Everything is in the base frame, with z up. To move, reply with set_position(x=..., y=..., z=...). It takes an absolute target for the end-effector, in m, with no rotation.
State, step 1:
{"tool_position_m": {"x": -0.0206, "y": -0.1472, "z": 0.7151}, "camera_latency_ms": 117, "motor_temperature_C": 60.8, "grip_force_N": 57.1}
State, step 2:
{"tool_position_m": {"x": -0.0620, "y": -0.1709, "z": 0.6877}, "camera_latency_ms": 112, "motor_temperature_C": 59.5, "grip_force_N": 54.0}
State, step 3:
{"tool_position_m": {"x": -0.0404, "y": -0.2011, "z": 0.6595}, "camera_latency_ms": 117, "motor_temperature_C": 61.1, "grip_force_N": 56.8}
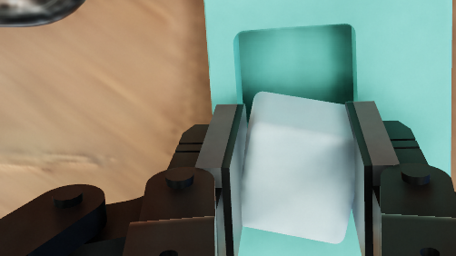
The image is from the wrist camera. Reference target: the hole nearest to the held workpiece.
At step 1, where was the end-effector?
{"x": -0.0206, "y": -0.1472, "z": 0.7151}

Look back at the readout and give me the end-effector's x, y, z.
{"x": -0.0404, "y": -0.2011, "z": 0.6595}
